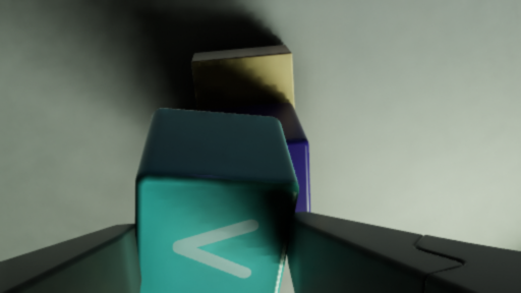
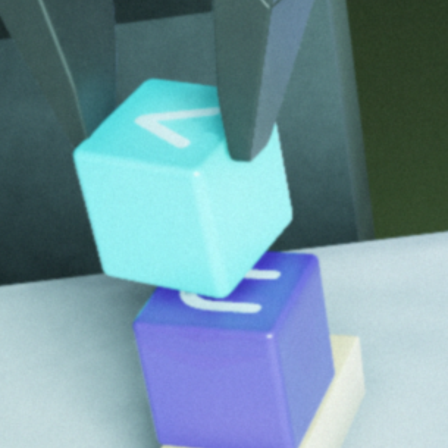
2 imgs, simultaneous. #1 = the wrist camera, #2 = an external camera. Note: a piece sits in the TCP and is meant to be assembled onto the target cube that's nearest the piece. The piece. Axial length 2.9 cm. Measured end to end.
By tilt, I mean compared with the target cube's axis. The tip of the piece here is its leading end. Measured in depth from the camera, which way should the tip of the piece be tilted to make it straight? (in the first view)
Away from the camera
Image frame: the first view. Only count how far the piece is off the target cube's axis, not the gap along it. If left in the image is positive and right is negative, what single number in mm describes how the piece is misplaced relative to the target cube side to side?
+9.6 mm
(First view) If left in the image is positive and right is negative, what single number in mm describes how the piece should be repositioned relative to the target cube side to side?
-9.6 mm
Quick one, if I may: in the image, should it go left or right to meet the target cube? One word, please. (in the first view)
right
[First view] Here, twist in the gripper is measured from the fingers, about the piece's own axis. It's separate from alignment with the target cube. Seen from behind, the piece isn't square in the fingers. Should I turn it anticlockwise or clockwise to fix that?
anticlockwise
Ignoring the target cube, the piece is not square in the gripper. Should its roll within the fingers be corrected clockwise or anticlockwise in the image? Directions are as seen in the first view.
Anticlockwise
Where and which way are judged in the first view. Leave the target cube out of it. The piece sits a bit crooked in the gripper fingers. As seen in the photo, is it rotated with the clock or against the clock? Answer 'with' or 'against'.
with
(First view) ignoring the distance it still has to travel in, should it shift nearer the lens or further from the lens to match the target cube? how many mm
further from the lens, 10.5 mm
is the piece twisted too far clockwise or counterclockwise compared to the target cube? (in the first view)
clockwise
